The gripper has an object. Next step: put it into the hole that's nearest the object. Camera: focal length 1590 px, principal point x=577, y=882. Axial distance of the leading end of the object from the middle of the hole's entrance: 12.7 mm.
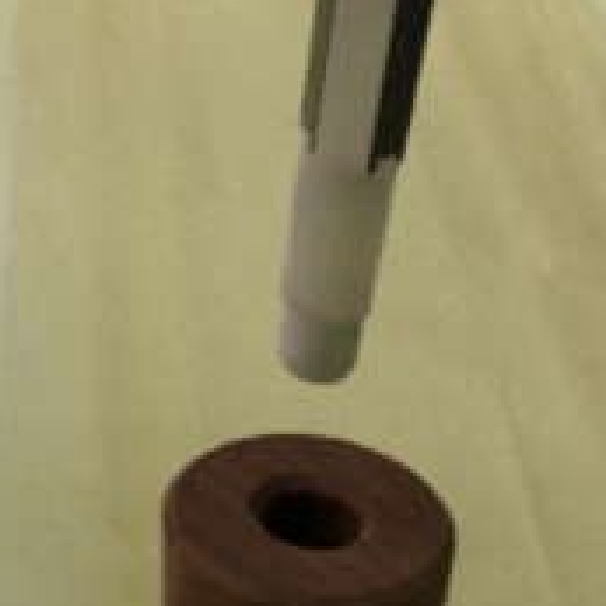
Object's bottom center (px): x=315, y=364
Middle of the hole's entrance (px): x=312, y=510
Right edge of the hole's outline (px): x=371, y=517
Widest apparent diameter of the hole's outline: 117 px
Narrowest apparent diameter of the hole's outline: 67 px
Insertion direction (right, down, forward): [-0.19, 0.67, 0.72]
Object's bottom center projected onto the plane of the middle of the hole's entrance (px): x=304, y=491
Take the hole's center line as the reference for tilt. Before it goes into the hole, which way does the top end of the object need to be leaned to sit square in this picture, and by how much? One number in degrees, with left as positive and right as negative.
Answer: 4°
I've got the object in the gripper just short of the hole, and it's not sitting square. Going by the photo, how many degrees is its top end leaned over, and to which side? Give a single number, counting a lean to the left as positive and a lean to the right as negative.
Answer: -4°
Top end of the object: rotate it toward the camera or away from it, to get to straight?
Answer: Away
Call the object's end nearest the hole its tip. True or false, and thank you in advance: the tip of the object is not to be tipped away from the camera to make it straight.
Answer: True
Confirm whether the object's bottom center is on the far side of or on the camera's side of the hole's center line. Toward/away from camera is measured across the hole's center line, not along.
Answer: Far side
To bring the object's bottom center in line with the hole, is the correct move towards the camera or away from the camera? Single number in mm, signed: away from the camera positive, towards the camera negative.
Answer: -2.7
